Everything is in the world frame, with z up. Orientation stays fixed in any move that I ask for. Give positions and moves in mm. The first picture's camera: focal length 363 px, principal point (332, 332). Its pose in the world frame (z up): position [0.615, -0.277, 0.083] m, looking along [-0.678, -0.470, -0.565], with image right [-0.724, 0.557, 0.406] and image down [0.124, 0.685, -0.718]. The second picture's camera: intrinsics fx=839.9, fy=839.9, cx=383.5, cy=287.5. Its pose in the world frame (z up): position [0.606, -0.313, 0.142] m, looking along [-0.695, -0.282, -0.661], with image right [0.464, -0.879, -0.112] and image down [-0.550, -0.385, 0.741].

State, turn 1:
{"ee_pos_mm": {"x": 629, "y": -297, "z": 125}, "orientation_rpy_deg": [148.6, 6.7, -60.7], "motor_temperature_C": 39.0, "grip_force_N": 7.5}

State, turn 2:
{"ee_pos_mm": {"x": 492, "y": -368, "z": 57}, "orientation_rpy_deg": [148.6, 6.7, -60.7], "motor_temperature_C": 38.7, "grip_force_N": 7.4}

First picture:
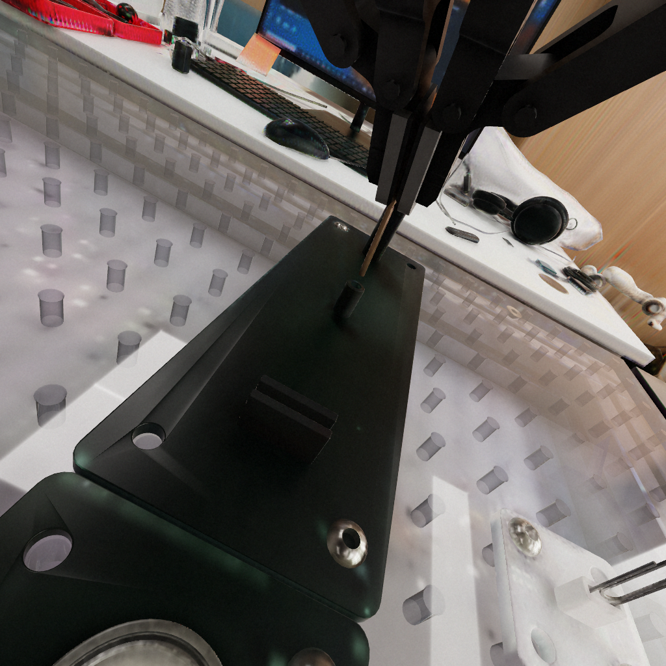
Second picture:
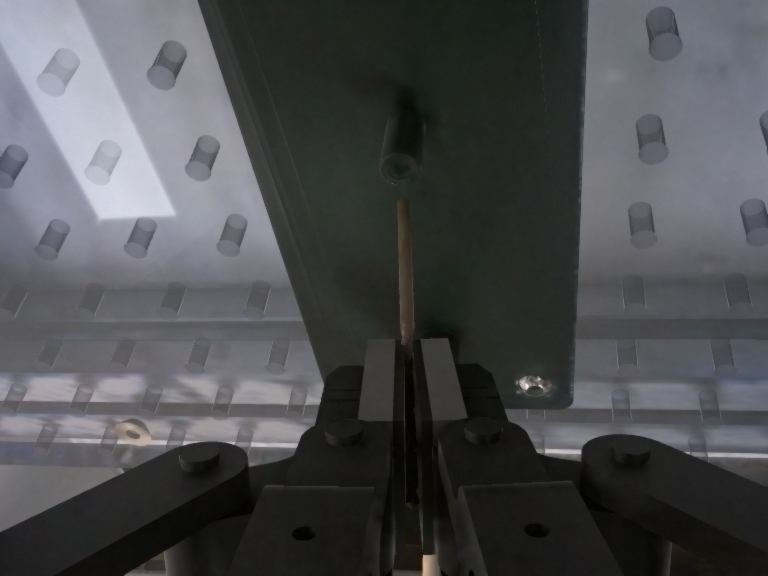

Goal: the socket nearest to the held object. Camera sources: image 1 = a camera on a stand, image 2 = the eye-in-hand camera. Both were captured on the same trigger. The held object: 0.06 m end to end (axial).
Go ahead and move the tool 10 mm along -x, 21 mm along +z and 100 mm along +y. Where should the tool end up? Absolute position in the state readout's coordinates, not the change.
{"x": 482, "y": -268, "z": 78}
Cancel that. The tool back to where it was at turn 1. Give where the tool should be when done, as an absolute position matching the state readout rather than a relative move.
{"x": 629, "y": -297, "z": 125}
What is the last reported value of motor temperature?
38.7 C
